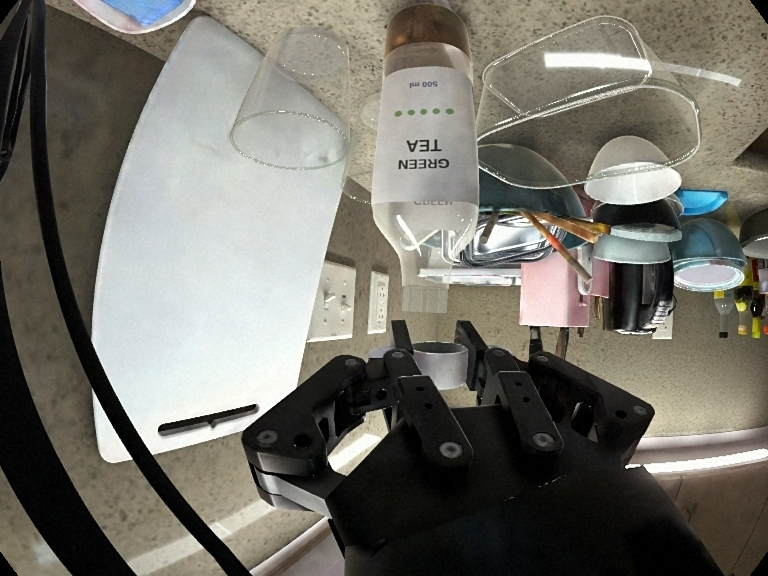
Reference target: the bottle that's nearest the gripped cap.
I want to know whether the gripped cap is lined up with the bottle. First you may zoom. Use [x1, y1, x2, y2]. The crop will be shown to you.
[350, 260, 530, 440]
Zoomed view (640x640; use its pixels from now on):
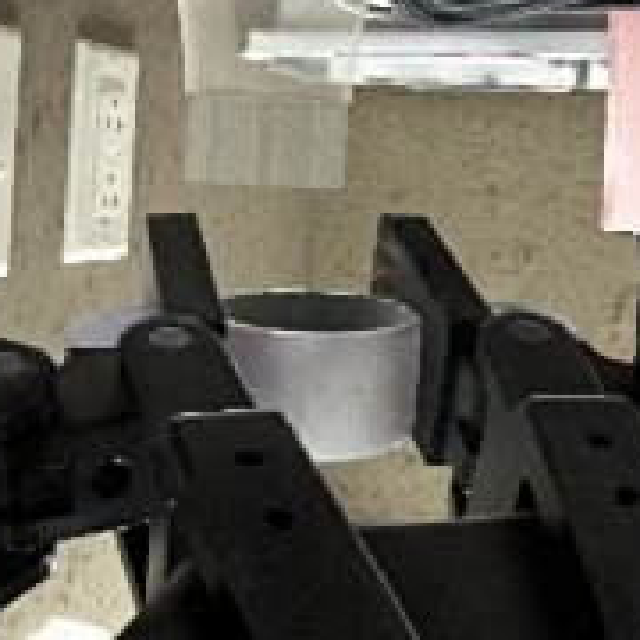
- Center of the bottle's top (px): (263, 185)

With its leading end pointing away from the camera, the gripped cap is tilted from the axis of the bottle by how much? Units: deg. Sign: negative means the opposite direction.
-5

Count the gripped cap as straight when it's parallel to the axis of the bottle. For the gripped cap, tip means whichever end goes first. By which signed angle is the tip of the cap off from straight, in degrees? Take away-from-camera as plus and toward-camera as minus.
-5°
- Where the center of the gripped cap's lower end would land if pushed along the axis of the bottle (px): (318, 189)
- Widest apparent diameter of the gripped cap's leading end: 224 px
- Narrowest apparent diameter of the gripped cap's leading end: 46 px
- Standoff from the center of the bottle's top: 1.64 cm

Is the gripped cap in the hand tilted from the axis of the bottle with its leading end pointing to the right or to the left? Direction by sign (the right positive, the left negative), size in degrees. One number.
-1
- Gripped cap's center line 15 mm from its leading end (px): (304, 416)
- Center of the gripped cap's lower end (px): (310, 310)
